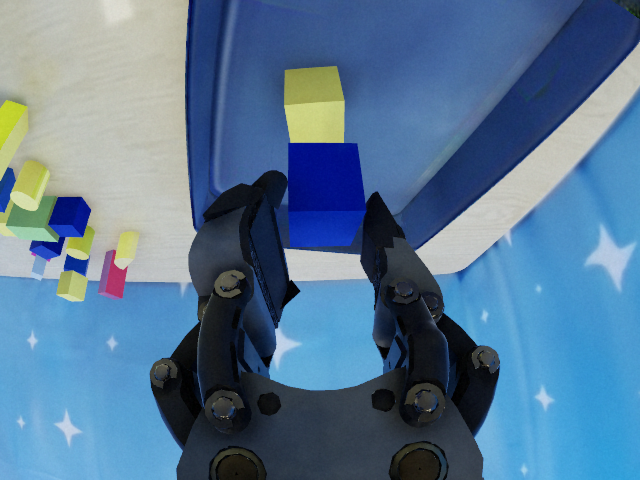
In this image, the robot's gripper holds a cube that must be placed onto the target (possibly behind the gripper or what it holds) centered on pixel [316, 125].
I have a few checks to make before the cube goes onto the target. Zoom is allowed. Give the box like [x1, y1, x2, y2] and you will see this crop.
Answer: [190, 90, 410, 310]
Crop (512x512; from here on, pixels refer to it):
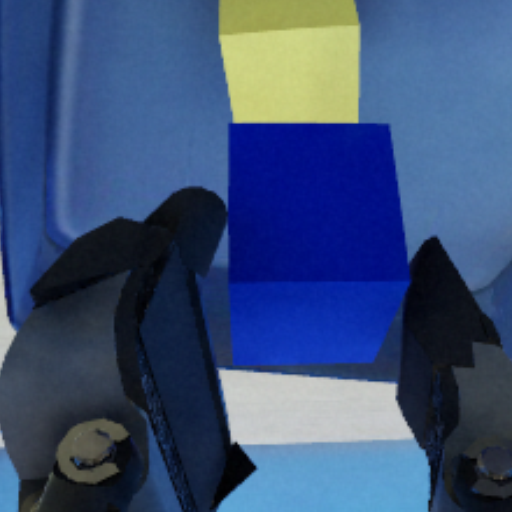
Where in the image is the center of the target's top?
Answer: (293, 82)
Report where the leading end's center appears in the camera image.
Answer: (302, 181)
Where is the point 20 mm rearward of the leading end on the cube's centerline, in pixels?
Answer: (308, 275)
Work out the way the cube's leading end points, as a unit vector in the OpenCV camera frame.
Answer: [-0.05, -0.93, 0.36]
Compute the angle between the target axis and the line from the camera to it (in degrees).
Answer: 42
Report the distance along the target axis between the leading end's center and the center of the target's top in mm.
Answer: 26.3 mm
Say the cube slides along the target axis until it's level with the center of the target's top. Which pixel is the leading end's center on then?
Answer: (295, 87)
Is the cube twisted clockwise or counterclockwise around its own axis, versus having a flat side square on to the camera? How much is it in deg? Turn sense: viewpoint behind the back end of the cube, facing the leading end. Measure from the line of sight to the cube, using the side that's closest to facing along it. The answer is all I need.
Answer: 6° clockwise
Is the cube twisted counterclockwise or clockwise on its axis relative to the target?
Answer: clockwise
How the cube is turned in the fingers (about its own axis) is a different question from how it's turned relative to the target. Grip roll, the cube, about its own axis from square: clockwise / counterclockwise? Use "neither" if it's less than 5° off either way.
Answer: clockwise
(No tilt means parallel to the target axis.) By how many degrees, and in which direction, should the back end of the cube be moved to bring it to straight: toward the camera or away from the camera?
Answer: 6°, toward the camera
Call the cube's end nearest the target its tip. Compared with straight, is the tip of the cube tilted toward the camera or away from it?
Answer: The tip is tilted 6° toward the camera.
